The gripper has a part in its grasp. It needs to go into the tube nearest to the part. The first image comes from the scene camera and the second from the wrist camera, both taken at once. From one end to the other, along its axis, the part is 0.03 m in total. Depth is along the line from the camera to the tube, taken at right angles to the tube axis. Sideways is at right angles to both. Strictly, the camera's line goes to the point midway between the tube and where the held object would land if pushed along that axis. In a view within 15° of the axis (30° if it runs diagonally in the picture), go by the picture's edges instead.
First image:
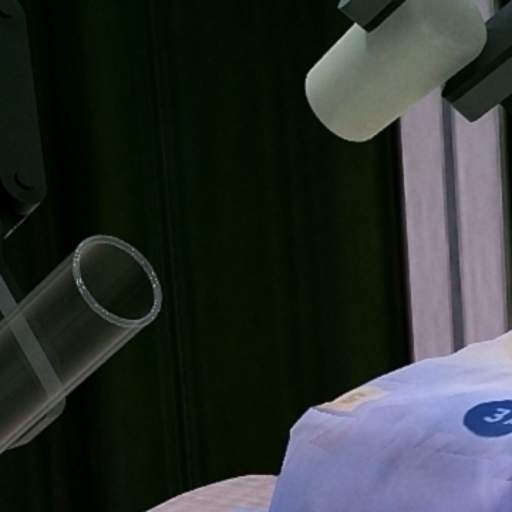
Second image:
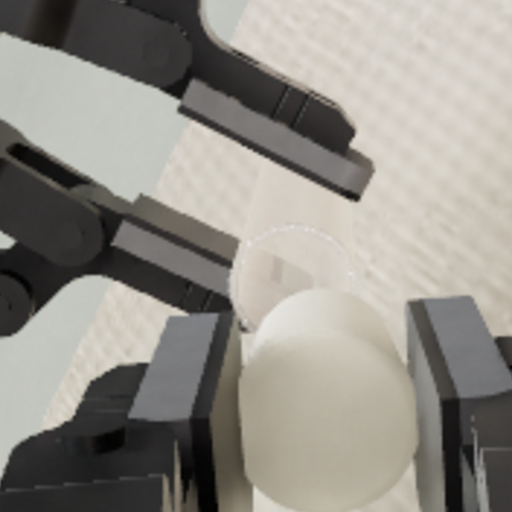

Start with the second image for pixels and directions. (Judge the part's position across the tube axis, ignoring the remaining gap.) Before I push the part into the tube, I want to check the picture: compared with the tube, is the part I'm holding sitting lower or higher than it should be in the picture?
higher
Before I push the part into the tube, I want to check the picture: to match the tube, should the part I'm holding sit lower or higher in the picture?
lower
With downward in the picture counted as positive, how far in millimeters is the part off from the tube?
-5.7 mm
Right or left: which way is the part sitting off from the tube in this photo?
right
